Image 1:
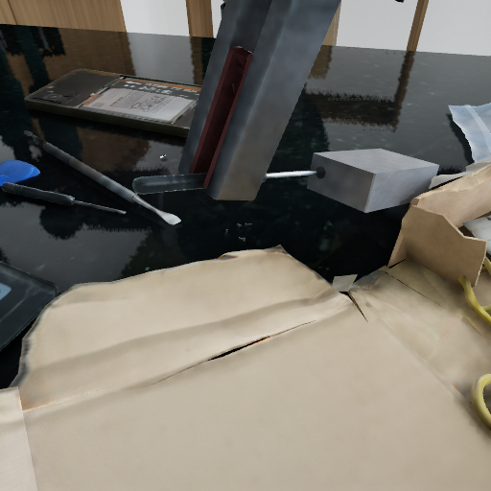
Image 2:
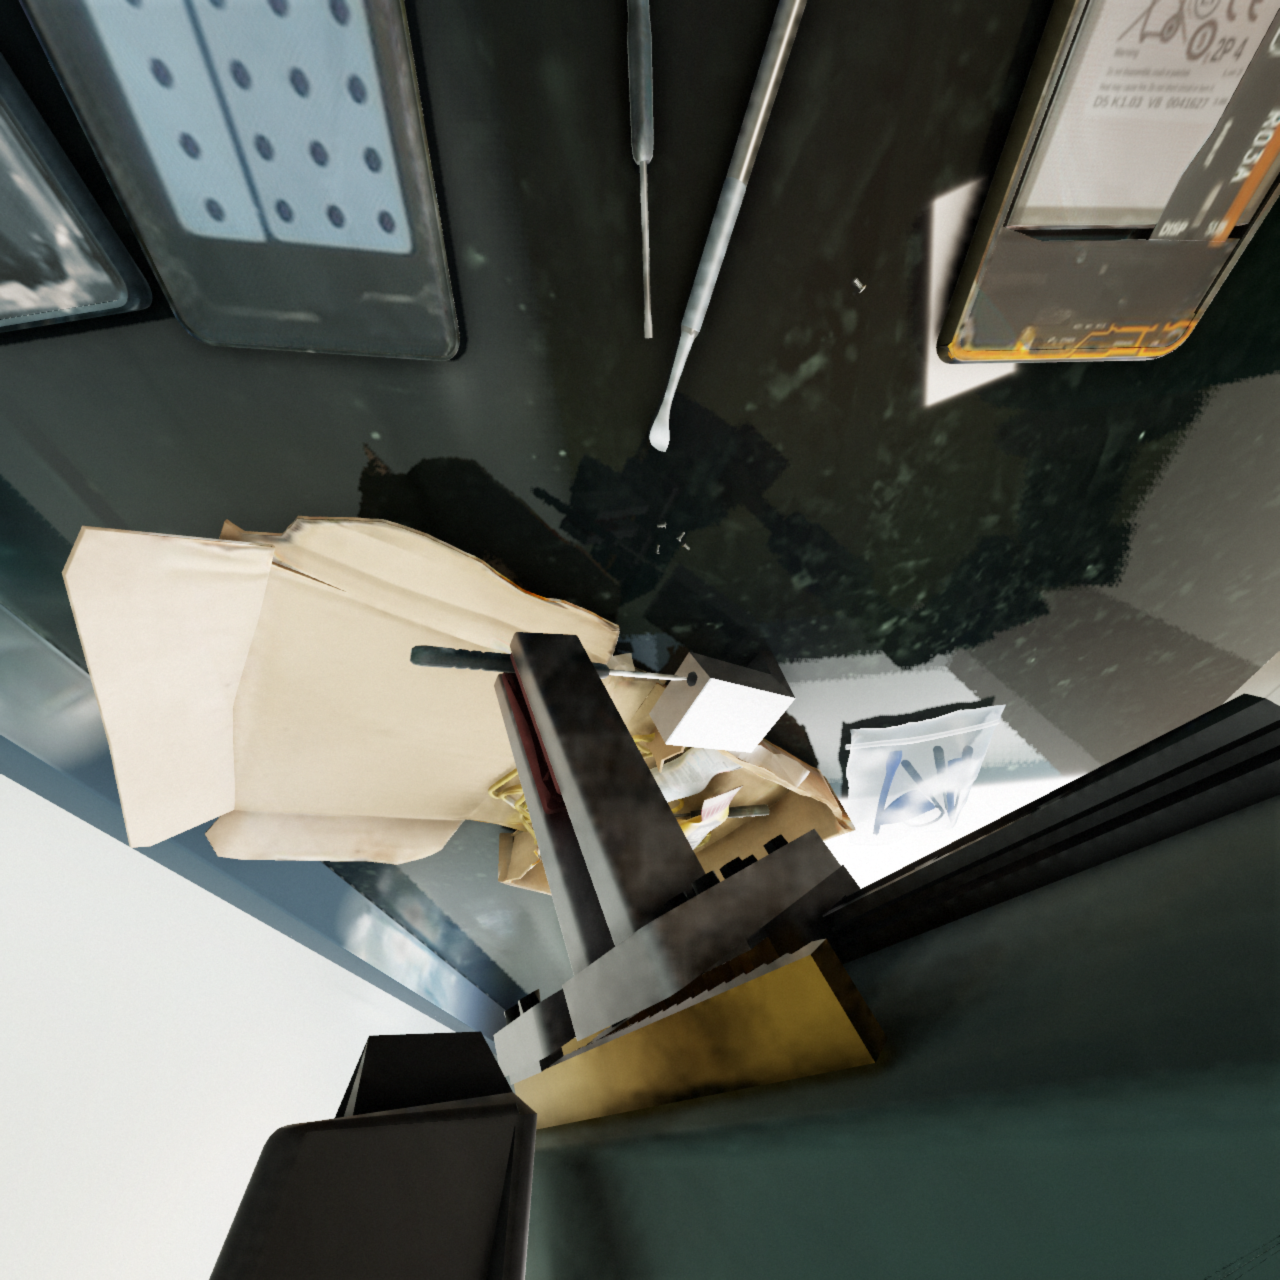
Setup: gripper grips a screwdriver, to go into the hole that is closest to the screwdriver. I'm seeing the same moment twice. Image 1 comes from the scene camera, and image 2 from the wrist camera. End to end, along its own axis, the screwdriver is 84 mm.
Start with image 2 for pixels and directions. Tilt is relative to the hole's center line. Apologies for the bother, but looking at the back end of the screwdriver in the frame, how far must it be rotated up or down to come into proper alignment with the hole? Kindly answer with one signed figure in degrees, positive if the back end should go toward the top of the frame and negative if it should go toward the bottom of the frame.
+6°
